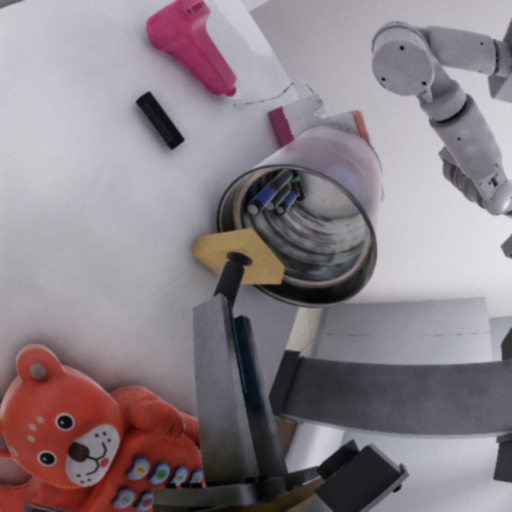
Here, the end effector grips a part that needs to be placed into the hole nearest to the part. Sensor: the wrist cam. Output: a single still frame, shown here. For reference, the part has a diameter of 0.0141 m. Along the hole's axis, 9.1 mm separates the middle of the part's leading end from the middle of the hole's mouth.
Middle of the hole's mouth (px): (239, 259)
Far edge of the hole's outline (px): (237, 263)
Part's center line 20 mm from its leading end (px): (226, 291)
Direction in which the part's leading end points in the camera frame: [0.23, -0.77, 0.59]
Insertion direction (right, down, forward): [0.26, -0.84, 0.47]
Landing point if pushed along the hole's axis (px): (238, 253)

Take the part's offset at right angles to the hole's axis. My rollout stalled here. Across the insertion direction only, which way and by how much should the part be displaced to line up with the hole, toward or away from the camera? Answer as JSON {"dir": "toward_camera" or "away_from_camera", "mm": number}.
{"dir": "away_from_camera", "mm": 7.6}

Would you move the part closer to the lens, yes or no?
No

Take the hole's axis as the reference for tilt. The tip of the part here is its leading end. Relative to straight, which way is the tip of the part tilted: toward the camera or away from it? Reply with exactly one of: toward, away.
away

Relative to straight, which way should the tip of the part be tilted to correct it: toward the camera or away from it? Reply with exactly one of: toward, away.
toward

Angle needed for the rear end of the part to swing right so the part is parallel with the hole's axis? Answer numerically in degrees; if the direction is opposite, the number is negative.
0
